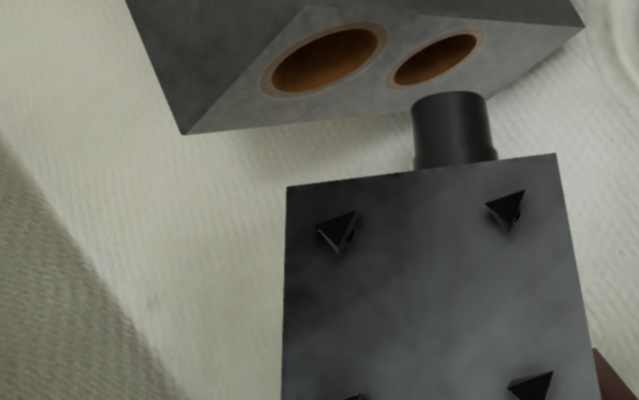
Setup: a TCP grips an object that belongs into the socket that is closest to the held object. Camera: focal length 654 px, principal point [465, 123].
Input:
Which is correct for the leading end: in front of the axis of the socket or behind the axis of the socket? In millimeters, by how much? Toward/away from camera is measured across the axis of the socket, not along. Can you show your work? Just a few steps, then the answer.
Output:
Leading end at [447, 102], socket at [435, 60]
Gap along the axis ≈ 11.7 mm
Pushed straight in, it lands at [425, 59]
Its miss has a component of 6.4 px toward the viewer
Scale that way ≈ 1.43 px/mm
Offset = 6.4 / 1.43 = 4.5 mm
Final answer: in front, 4.5 mm
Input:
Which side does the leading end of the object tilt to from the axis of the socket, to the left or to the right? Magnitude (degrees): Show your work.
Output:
Leading end at [447, 102]
10 mm back along its center line: [453, 144]
If it were straight, that would be at [468, 140]
The difference has a component of 15.5 px to the left
At about 4.47 px/mm, that's 15.5 / 4.47 = 3.5 mm
Its tail end leans asin(3.5 / 10) = 20° that way, so its leading end points to the right
Final answer: right, 20°
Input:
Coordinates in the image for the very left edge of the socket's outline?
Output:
[394, 82]
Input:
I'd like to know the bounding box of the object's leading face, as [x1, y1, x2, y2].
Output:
[409, 89, 485, 113]
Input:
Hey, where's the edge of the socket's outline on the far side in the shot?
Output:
[442, 73]
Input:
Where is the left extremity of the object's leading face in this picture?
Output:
[410, 107]
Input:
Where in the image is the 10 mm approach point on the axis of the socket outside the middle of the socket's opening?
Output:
[454, 96]
